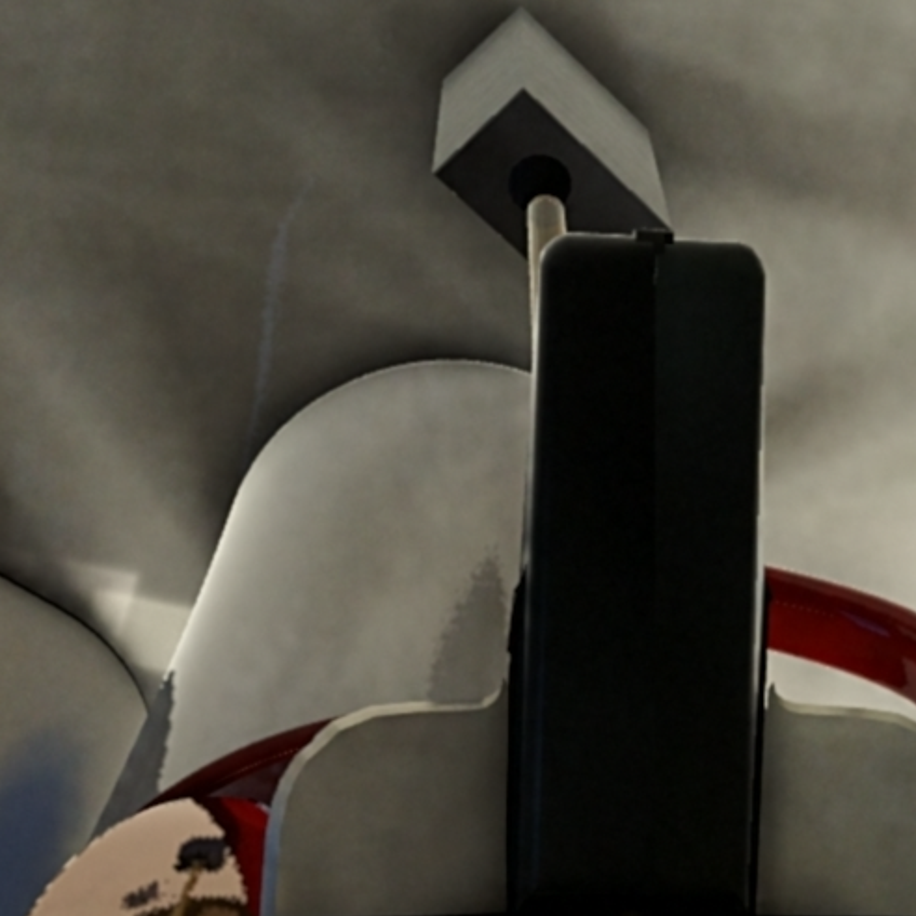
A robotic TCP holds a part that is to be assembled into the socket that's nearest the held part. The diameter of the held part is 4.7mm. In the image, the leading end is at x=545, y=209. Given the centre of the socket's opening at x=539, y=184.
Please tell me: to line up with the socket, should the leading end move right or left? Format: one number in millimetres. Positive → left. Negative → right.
+1

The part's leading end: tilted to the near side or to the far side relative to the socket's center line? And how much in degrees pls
1° to the near side

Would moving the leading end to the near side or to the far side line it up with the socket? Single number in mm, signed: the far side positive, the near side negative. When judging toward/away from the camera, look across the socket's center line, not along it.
-2
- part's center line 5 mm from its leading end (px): x=546, y=222
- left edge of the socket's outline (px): x=507, y=186
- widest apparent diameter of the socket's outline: 64 px
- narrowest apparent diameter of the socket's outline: 59 px
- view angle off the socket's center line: 19°
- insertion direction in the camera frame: [-0.14, -0.32, 0.94]
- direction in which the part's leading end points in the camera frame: [-0.14, -0.33, 0.94]
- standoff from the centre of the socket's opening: 5 mm
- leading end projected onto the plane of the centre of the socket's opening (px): x=544, y=197
